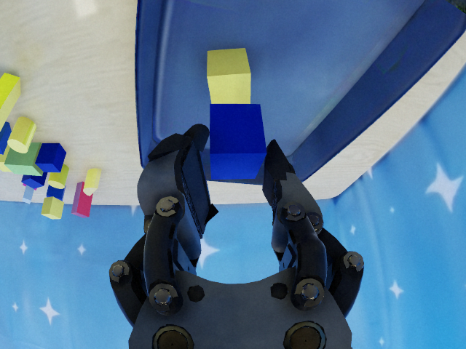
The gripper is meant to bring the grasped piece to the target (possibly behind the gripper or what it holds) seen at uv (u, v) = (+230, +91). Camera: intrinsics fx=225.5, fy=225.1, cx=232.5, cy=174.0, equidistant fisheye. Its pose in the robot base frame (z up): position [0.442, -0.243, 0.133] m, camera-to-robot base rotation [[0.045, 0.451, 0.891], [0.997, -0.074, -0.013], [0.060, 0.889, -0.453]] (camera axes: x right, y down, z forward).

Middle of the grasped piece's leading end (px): x=232, y=122
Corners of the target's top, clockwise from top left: x=206, y=76, x=251, y=73, x=250, y=104, x=211, y=107
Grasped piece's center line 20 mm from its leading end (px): x=234, y=151
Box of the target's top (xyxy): [206, 73, 251, 107]
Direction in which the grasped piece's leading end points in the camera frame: [-0.05, -0.93, 0.36]
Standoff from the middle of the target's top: 26 mm
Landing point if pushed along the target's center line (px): x=230, y=92
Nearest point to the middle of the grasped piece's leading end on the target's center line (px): x=232, y=120
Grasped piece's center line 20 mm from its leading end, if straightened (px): x=235, y=149
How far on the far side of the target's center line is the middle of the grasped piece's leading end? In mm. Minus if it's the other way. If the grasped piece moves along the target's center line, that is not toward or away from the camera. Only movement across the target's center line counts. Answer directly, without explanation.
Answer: 2
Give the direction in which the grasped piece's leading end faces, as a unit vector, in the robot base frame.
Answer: [-0.10, 0.02, -0.99]
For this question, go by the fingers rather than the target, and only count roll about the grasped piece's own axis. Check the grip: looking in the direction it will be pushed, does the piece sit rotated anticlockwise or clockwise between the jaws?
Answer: It sits rotated clockwise between the jaws.
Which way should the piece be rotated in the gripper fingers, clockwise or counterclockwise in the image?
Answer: Counterclockwise
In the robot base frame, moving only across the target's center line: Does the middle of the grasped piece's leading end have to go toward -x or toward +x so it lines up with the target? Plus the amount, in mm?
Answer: 2 mm -x
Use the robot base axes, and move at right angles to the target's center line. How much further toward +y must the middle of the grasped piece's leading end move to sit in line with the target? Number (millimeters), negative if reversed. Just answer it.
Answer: 0
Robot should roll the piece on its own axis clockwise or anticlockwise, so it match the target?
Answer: anticlockwise
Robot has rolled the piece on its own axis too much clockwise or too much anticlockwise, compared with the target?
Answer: clockwise
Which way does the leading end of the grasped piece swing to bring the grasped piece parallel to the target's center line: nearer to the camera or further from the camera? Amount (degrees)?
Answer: 6° further
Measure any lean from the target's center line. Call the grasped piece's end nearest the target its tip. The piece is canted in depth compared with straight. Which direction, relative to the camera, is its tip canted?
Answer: Toward the camera
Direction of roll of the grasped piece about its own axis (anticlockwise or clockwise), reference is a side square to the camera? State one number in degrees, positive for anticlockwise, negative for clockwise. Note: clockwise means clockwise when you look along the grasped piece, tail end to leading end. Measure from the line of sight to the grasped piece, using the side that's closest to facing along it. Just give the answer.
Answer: -6
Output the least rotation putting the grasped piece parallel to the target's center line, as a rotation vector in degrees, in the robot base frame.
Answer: [-1, -6, 0]
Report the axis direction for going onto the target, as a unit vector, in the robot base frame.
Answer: [0.00, 0.00, -1.00]
